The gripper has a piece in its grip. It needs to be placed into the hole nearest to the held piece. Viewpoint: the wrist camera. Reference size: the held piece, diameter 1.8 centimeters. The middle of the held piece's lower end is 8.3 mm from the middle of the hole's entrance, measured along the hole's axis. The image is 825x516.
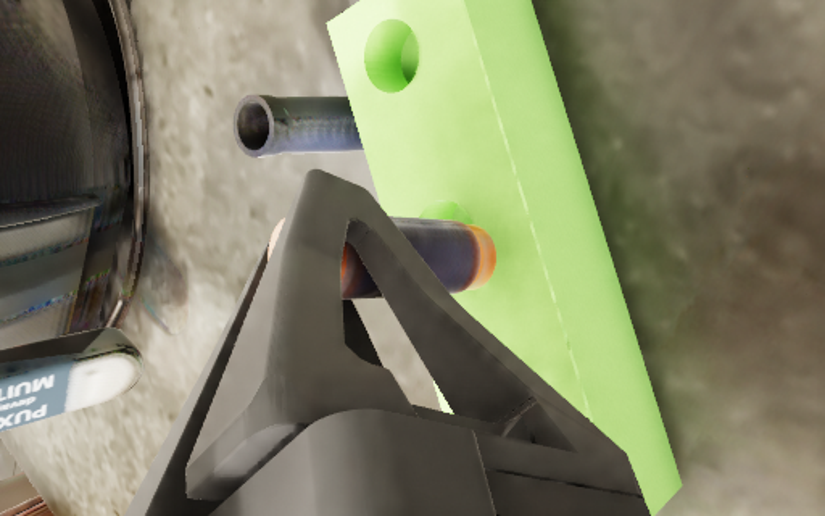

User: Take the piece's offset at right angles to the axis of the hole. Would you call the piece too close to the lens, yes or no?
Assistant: Yes
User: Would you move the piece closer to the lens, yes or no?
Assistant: No
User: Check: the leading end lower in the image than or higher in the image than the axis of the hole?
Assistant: lower
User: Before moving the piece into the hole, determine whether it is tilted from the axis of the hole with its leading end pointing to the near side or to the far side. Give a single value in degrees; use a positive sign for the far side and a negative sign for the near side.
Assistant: -0.9
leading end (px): (470, 257)
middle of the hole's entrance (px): (445, 236)
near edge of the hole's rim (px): (474, 229)
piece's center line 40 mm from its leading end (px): (356, 256)
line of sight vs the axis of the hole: 37.0°
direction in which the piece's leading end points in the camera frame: [0.66, 0.00, 0.75]
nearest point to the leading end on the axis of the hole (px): (426, 240)
